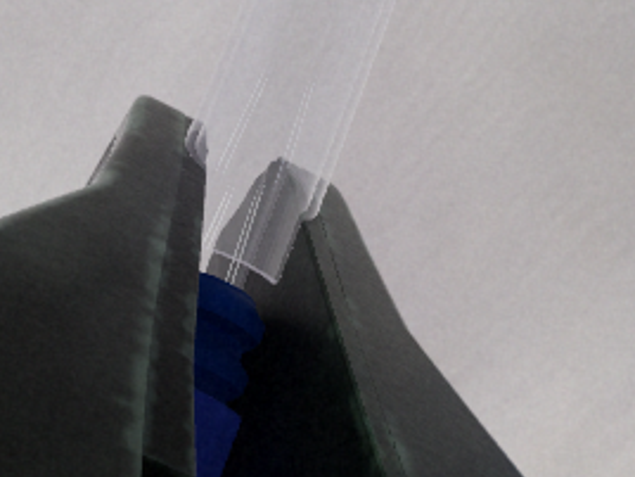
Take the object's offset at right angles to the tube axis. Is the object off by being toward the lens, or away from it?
Toward the lens, 2 mm.

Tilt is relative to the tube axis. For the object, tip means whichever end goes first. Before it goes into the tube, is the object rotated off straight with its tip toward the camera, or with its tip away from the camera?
It's rotated with its tip away from the camera.

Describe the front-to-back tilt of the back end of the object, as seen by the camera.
Leaning toward the camera
